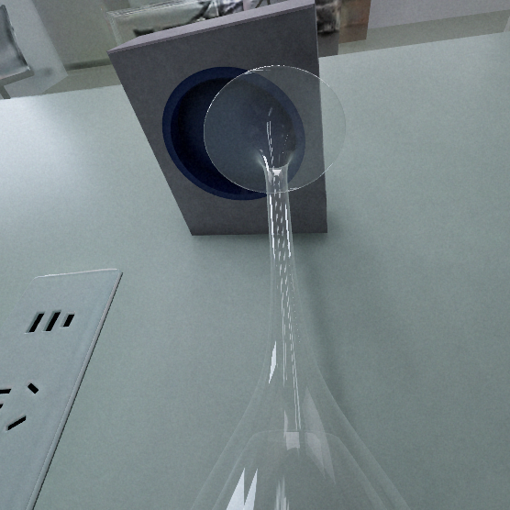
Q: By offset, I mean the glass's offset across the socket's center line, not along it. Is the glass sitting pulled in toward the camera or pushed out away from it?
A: Pulled in toward the camera, 16 mm.

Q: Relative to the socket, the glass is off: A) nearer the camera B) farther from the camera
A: A

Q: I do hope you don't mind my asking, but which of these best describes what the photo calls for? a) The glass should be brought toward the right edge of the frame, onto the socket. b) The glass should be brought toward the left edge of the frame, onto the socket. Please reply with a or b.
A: b

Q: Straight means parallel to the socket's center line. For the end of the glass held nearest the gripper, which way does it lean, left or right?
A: right

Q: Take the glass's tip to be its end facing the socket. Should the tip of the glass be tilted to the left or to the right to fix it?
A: The tip should be tilted to the right.

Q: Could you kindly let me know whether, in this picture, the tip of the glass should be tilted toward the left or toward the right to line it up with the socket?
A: The tip should be tilted toward the right.
